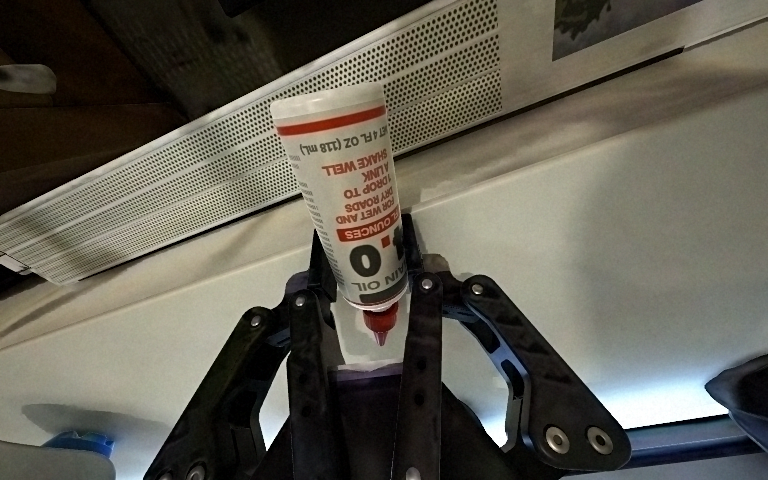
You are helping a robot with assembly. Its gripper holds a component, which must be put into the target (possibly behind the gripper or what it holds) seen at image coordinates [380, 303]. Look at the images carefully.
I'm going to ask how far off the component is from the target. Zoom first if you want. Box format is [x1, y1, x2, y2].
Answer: [300, 210, 420, 330]
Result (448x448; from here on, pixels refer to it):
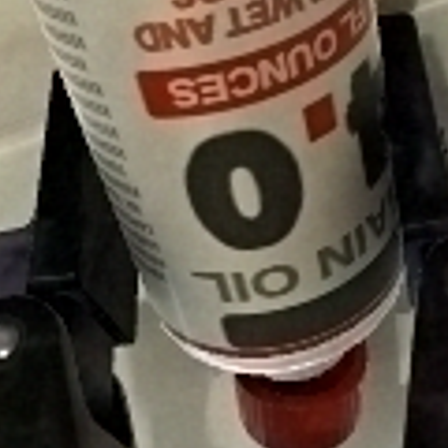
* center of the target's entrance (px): (299, 350)
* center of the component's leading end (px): (297, 336)
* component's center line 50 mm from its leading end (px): (236, 99)
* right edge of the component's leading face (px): (351, 329)
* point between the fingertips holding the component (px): (246, 73)
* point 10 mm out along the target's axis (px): (298, 309)
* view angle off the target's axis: 41°
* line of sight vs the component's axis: 42°
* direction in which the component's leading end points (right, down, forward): [0.16, 0.81, 0.56]
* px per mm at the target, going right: 5.7
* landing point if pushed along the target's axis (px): (298, 349)
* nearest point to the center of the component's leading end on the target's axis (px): (299, 336)
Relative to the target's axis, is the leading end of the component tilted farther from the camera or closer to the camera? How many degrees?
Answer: farther, 1°
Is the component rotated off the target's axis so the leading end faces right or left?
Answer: right
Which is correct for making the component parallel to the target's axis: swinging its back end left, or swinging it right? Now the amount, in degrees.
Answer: right, 9°
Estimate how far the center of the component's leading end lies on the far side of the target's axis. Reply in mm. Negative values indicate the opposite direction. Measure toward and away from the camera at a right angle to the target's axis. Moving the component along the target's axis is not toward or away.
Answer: 0.1
